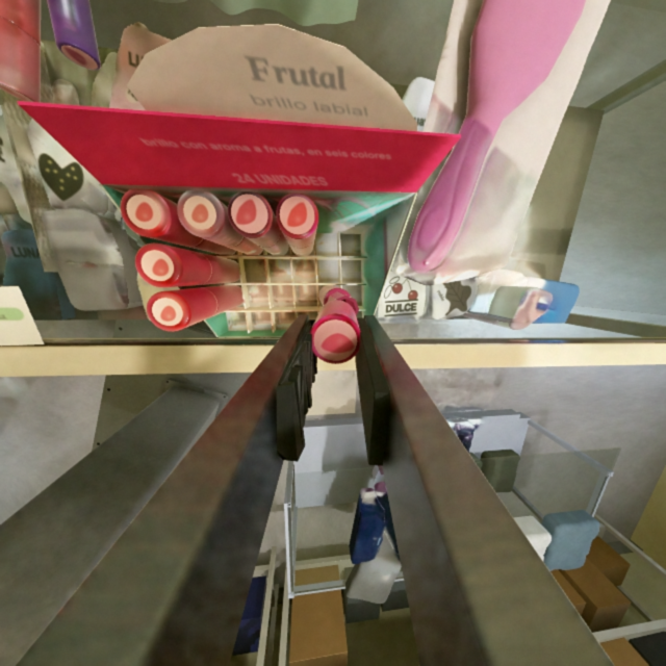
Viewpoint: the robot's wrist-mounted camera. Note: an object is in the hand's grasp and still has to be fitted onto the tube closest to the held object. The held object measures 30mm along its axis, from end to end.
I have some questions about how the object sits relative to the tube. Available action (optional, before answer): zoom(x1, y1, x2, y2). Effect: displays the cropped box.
zoom(280, 250, 390, 360)
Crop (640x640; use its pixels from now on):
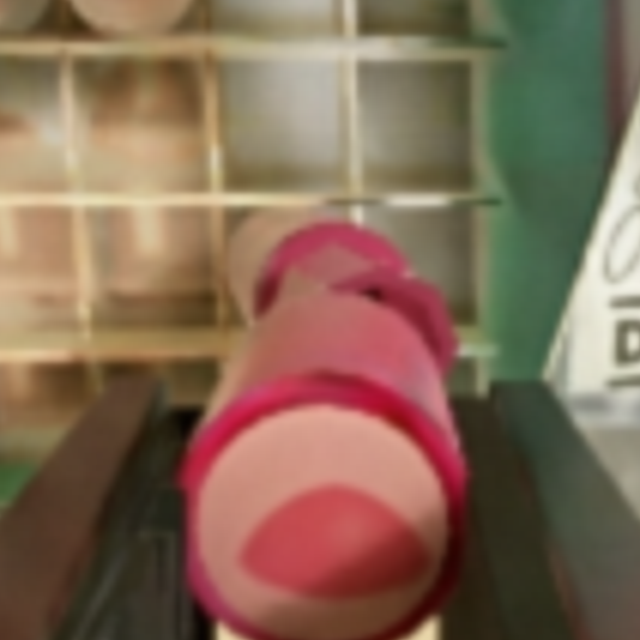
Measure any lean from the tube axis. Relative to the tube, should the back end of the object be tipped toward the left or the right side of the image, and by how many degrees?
Toward the right side, 8 degrees
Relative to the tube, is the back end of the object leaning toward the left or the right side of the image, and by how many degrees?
Toward the left side, 8 degrees
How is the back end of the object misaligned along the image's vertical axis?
Tilted down
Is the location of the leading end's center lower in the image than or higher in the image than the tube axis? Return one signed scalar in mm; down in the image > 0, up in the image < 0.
4
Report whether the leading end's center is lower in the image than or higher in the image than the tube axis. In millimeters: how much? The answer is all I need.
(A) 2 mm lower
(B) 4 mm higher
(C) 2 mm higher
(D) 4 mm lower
D
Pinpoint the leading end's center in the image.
[330, 401]
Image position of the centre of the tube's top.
[380, 346]
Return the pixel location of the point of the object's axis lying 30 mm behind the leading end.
[321, 528]
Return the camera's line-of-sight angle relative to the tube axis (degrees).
13°
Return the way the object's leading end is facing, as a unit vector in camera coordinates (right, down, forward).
[0.03, -0.29, 0.96]
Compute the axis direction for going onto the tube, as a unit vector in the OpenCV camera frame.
[-0.11, -0.25, 0.96]
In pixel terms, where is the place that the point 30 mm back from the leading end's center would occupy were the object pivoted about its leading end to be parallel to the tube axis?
[401, 501]
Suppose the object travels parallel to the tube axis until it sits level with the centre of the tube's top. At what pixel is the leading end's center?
[324, 391]
